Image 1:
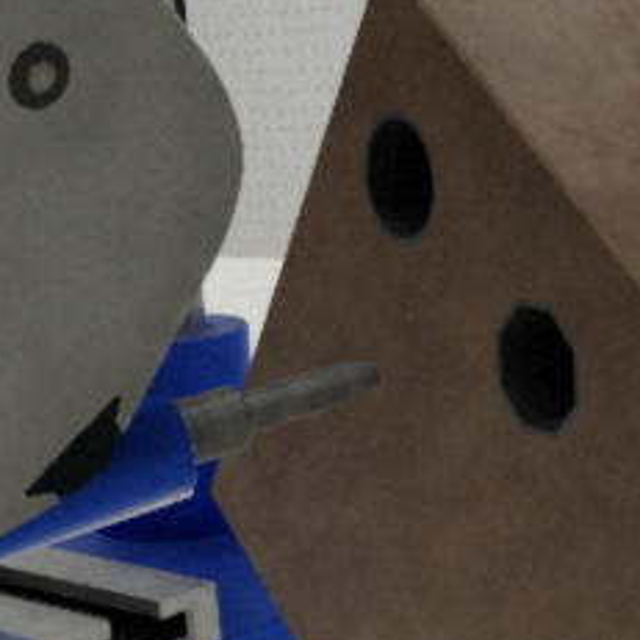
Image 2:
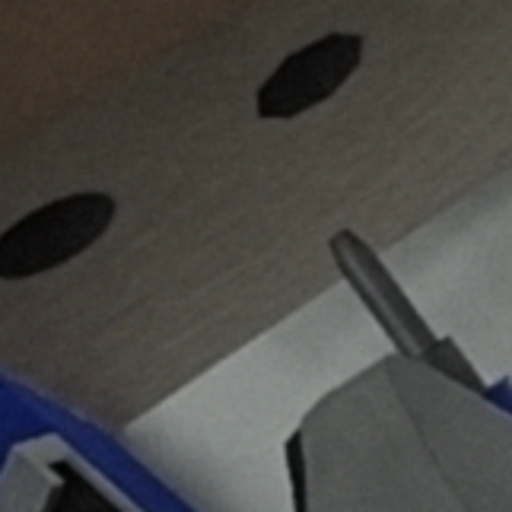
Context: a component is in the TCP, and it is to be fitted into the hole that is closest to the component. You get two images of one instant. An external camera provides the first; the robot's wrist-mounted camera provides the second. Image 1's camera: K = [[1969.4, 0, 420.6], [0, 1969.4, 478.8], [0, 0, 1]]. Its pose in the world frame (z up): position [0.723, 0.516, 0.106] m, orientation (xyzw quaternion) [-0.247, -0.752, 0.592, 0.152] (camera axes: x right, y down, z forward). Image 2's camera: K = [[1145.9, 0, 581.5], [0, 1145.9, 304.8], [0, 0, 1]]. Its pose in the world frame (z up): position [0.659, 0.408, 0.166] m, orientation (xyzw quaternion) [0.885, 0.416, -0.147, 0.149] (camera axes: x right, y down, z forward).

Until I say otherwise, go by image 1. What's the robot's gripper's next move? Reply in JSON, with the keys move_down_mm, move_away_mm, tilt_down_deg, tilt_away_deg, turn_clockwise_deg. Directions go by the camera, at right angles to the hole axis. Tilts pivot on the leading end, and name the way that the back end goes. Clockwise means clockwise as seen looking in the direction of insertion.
{"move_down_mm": 3.0, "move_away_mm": -7.6, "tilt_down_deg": -6, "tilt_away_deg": -8, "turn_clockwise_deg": 0}
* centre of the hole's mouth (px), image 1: (536, 369)
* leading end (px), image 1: (373, 372)
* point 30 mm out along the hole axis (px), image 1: (278, 422)
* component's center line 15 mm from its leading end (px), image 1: (239, 416)
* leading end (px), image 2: (337, 234)
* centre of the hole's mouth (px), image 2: (310, 76)
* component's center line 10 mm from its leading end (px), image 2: (395, 313)
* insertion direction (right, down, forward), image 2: [-0.61, -0.78, 0.14]
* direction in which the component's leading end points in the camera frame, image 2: [-0.59, -0.81, -0.03]
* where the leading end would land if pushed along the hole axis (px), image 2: (258, 129)
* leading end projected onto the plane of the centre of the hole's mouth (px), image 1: (489, 349)
